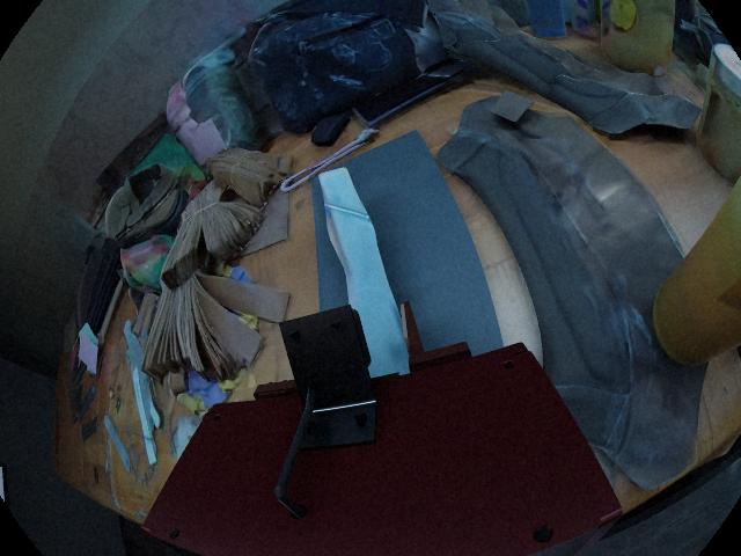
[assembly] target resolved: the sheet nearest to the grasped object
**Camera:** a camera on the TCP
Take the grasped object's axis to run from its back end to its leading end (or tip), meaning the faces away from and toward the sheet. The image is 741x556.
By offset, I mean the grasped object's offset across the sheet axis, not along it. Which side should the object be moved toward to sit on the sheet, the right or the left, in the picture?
right
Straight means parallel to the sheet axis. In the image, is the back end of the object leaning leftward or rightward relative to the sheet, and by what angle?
Rightward, 10°
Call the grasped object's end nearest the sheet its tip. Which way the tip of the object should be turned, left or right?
It should be turned to the right.
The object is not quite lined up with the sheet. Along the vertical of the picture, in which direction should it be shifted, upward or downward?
Upward
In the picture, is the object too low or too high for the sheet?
It's too low in the picture.
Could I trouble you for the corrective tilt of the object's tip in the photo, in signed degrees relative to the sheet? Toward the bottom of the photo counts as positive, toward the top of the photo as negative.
+10°
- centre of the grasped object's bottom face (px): [370, 307]
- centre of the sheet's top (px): [389, 309]
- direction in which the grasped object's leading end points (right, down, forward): [0.25, 0.29, 0.92]
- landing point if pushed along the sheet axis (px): [384, 318]
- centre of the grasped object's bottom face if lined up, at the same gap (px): [376, 296]
